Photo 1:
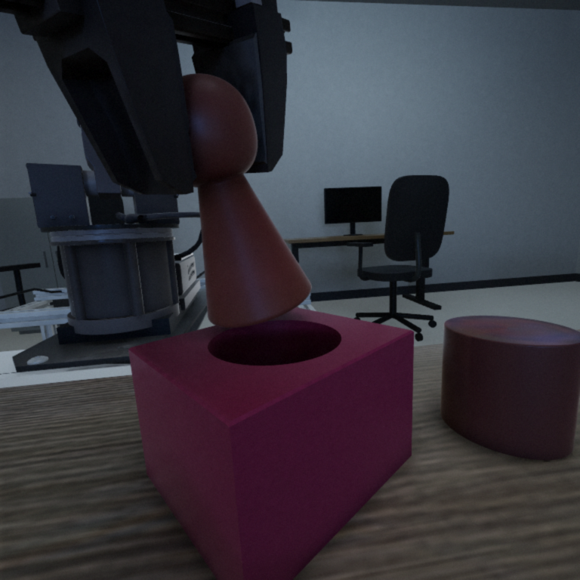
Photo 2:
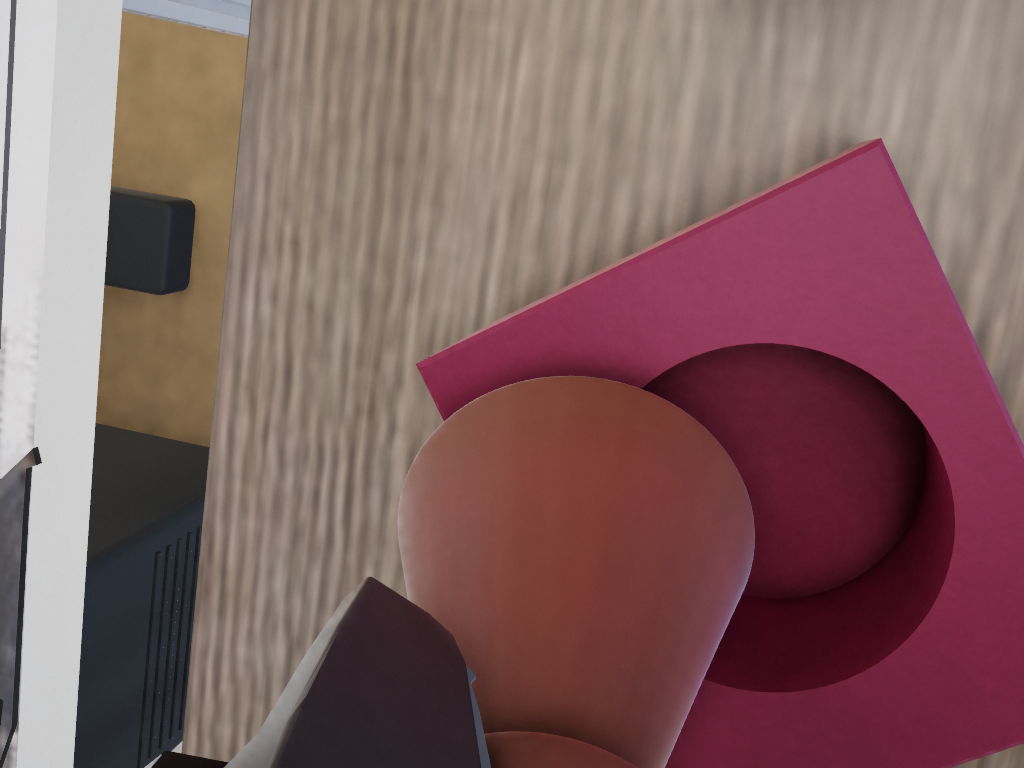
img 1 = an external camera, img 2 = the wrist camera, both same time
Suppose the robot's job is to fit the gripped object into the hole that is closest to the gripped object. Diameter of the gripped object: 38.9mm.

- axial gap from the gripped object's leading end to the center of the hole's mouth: 0.78 cm
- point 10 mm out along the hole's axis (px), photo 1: (273,307)
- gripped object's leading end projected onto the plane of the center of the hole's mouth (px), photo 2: (586,512)
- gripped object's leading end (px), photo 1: (260,301)
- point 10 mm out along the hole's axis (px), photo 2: (761,549)
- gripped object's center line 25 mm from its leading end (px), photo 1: (239,236)
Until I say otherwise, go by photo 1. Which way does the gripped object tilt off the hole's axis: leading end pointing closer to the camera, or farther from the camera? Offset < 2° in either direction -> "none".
farther
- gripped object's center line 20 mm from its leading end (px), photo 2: (561,644)
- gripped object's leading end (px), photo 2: (574,532)
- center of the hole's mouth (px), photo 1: (275,338)
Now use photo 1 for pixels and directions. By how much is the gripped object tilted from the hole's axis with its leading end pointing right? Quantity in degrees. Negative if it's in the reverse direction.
+13
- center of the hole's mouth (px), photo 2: (763,522)
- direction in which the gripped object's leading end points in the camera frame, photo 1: [0.26, 0.90, 0.35]
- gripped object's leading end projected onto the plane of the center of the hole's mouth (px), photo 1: (262,321)
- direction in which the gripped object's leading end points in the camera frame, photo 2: [0.11, -0.43, 0.90]
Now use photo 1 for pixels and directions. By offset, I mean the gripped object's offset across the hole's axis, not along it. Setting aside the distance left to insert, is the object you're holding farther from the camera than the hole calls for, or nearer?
Farther
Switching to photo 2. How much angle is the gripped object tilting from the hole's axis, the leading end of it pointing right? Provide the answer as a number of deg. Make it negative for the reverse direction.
-11
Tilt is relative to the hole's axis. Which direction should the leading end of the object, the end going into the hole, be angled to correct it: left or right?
right
